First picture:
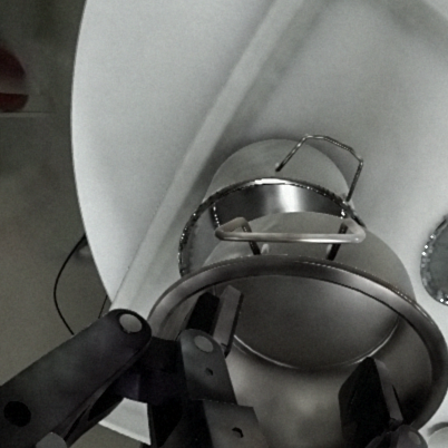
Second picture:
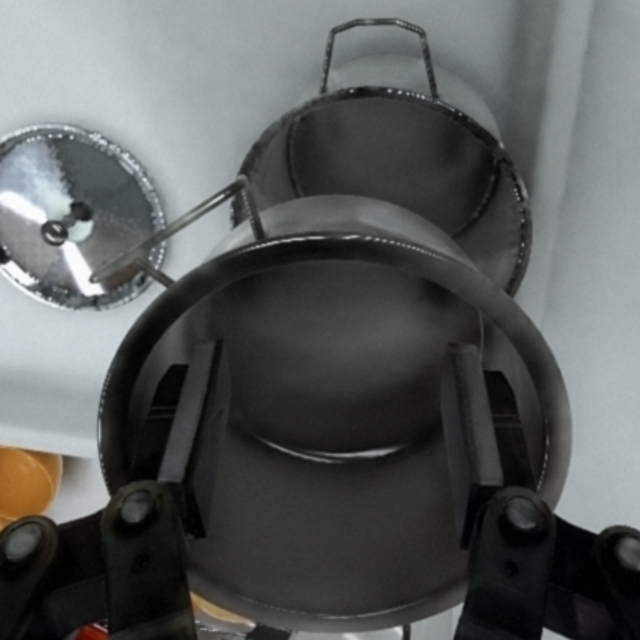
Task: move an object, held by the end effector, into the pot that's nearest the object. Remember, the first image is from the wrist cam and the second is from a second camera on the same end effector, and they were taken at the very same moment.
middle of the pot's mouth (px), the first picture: [275, 270]
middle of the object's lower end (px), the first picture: [306, 302]
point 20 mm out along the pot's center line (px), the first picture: [273, 296]
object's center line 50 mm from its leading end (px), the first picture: [288, 401]
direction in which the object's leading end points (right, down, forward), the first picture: [0.13, -0.42, 0.90]
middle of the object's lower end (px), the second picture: [338, 334]
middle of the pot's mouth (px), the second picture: [377, 235]
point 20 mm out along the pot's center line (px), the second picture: [371, 267]
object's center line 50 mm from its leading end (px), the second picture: [334, 472]
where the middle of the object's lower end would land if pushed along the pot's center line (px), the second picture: [353, 271]
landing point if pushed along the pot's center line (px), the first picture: [303, 256]
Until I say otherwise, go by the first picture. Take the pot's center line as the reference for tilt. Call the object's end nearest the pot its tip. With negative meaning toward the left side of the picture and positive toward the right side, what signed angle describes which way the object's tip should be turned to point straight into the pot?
-8°
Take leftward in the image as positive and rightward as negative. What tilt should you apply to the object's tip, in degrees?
8°
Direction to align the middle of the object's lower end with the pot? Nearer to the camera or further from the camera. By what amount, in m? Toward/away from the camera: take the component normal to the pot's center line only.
further, 0.0082 m
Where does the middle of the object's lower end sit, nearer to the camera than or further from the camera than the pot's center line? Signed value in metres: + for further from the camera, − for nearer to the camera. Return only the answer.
-0.0082
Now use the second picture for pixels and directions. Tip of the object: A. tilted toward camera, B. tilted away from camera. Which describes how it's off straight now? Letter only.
B
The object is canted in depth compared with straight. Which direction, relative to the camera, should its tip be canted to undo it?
Toward the camera
